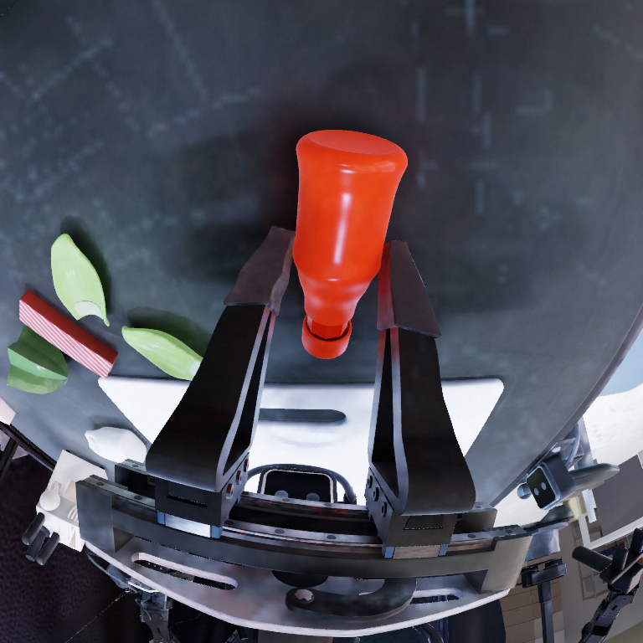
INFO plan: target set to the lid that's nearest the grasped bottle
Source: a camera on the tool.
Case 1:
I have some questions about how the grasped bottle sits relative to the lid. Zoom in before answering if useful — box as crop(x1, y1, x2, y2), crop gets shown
crop(260, 160, 480, 380)
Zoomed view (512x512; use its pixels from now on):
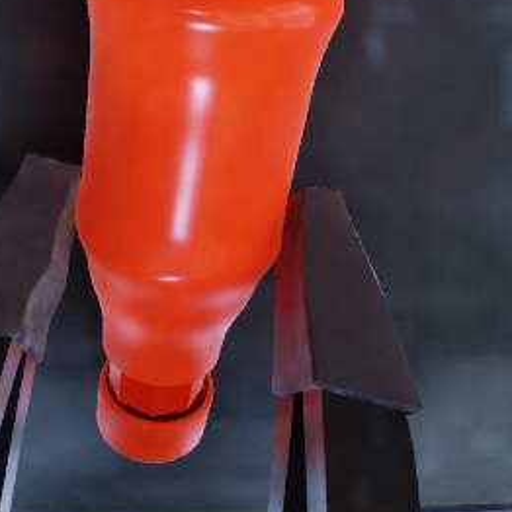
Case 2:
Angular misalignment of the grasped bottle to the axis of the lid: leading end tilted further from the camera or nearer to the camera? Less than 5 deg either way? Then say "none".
none
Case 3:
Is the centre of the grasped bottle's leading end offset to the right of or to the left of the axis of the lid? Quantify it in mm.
0.3 mm left
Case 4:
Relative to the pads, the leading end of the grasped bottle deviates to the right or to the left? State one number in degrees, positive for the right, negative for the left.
-1
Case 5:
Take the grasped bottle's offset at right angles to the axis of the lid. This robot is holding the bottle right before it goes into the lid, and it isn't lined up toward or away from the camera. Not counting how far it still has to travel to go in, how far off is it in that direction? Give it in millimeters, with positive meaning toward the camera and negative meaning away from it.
+3.6 mm
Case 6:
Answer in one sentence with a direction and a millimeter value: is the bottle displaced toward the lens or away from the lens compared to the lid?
It is displaced 3.6 mm toward the lens.
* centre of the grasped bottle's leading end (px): [155, 381]
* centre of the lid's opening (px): [157, 380]
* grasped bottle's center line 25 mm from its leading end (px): [173, 266]
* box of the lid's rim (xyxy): [108, 344, 205, 419]
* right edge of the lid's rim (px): [205, 389]
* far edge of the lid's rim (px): [163, 345]
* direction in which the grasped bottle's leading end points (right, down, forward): [-0.09, 0.69, 0.72]
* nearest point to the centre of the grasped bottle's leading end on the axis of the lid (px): [159, 366]
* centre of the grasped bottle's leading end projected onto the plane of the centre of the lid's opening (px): [153, 395]
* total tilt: 4 deg
